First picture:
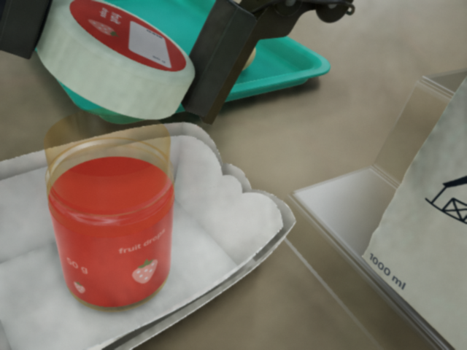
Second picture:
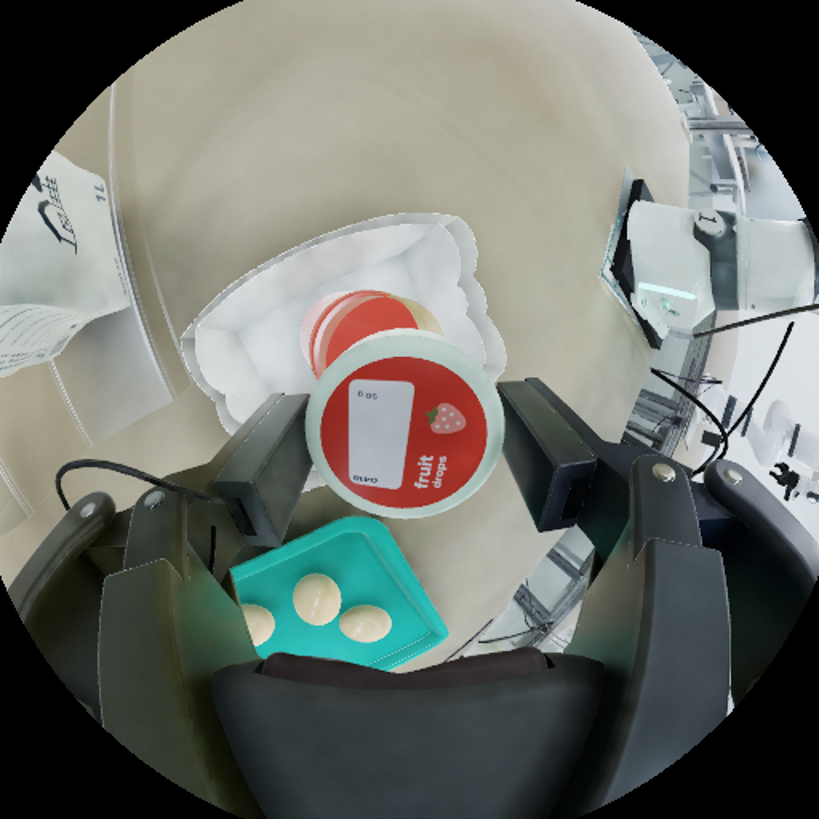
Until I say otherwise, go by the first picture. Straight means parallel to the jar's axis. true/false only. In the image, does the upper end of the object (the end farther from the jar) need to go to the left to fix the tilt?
true
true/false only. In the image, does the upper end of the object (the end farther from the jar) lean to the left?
false
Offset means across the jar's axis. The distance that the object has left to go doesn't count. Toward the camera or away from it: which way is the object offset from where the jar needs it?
Away
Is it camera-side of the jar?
No.
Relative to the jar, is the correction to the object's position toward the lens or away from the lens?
Toward the lens
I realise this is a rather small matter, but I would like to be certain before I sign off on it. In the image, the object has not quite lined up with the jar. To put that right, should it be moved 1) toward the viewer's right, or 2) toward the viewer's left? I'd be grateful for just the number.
2
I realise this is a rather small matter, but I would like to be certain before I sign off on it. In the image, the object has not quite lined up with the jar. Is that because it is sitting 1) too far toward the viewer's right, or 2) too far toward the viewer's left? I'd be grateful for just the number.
1
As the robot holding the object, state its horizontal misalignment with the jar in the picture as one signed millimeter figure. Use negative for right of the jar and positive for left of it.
-3 mm
